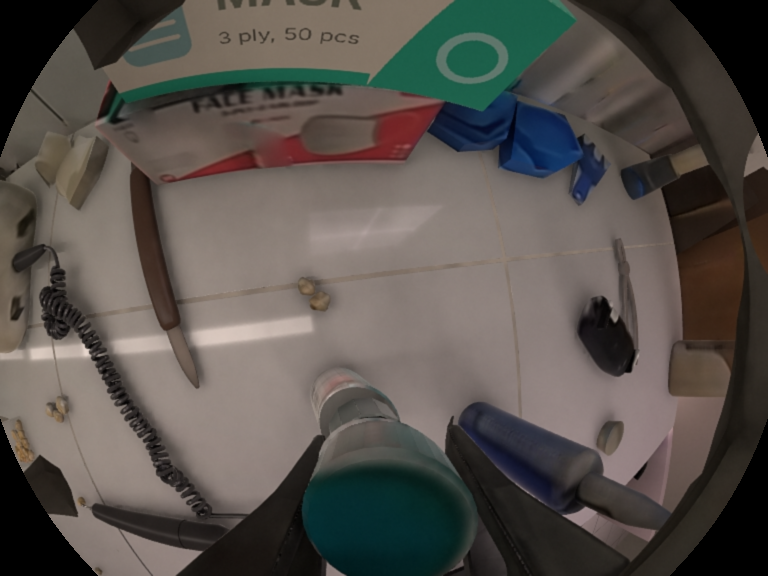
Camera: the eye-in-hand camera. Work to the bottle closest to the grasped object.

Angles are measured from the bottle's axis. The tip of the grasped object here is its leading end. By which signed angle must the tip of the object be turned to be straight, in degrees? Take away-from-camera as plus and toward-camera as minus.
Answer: -11°
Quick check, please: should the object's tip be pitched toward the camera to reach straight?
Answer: Yes
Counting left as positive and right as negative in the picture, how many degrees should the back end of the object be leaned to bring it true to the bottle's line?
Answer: -12°
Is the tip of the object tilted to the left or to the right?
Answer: The tip is tilted to the right.
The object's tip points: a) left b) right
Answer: b
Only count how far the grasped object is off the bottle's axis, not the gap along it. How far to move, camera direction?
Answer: 5.6 mm away from the camera.
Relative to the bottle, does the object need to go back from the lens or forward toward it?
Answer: Back from the lens, 5.6 mm.
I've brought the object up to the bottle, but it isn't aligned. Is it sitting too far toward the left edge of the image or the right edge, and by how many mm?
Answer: The left edge, 1.4 mm
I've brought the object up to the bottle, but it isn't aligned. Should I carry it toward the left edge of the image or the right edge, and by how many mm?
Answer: The right edge, 1.4 mm
